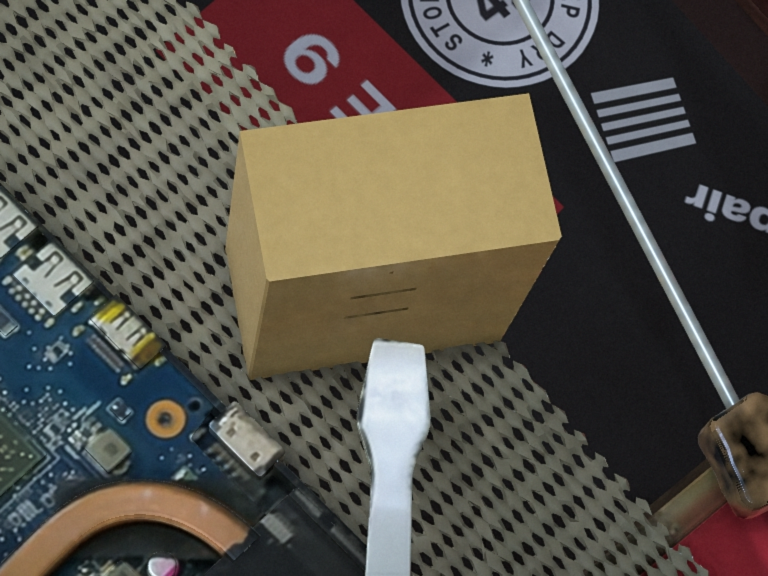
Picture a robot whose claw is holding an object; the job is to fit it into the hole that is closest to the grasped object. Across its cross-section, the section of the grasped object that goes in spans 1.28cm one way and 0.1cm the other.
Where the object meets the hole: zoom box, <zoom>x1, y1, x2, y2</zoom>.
<zoom>250, 176, 650, 576</zoom>
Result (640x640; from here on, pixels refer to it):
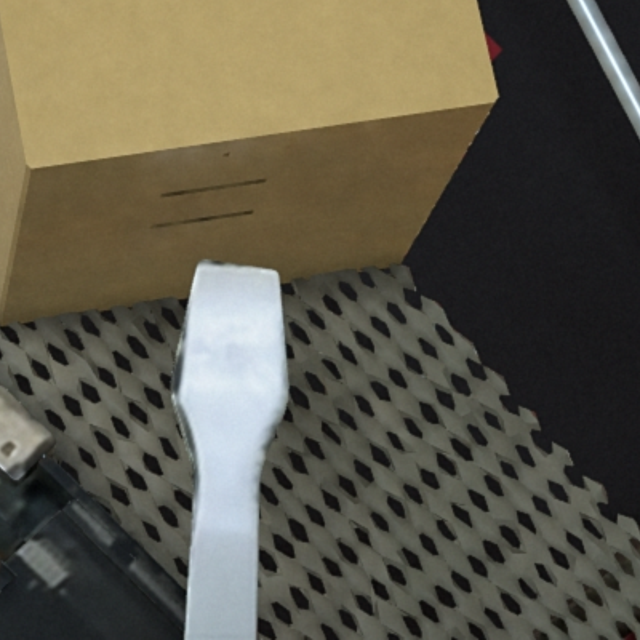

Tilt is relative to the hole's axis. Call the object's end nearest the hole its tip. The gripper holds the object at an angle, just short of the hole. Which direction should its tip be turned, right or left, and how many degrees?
Left, 13 degrees

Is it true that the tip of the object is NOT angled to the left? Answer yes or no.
yes

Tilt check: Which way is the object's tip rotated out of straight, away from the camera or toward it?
The tip is rotated 3° away from the camera.

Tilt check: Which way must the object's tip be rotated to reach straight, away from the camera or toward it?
The tip must be rotated 3° toward the camera.

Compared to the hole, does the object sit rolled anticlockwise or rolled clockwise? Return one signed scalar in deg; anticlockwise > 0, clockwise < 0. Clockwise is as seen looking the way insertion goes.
+9

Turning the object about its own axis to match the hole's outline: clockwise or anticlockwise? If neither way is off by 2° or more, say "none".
clockwise

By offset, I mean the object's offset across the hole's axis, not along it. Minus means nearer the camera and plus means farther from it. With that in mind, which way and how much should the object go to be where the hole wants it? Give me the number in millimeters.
+3.5 mm

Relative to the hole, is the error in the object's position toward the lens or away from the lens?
Toward the lens

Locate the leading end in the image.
[237, 260]

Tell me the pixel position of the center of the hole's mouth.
[213, 188]

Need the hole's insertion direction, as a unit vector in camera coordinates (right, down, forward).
[-0.19, -0.94, 0.29]

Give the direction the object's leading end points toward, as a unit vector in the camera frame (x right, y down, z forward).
[0.04, -0.94, 0.33]

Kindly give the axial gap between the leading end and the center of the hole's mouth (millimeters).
10.6 mm

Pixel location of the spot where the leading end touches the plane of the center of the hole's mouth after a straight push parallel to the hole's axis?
[220, 178]

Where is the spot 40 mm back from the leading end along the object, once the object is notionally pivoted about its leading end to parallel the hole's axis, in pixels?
[301, 584]
